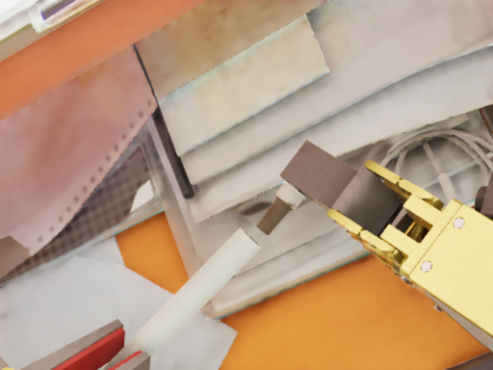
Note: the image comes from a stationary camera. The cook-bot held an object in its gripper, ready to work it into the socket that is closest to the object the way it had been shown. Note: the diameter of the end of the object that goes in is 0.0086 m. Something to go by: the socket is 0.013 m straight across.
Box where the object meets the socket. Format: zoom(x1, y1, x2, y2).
zoom(230, 170, 330, 270)
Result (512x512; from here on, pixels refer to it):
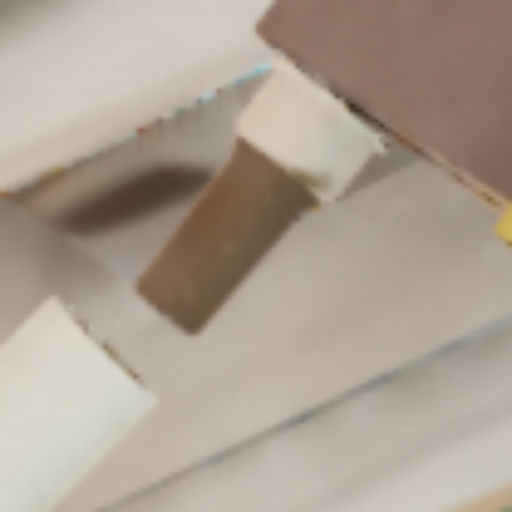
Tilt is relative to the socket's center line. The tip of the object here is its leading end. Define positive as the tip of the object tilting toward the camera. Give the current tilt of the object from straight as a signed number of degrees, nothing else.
6
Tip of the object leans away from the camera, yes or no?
No
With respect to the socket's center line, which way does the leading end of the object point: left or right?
Right
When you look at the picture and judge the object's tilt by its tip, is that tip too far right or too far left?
The tip is too far right.
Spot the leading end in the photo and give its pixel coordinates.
[162, 313]
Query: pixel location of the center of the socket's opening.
[105, 348]
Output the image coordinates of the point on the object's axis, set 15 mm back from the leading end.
[255, 197]
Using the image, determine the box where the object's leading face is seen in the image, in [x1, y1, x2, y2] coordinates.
[130, 288, 194, 339]
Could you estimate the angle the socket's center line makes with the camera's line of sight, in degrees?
87
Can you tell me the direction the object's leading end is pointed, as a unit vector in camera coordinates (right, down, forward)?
[-0.62, 0.78, -0.07]
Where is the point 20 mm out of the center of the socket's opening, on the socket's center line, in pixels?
[245, 205]
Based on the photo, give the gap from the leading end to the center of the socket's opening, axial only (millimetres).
6.4
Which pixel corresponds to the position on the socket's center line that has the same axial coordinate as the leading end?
[150, 302]
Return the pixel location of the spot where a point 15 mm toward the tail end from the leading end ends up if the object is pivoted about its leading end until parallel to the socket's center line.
[267, 207]
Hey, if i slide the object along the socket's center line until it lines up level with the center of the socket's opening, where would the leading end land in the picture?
[118, 359]
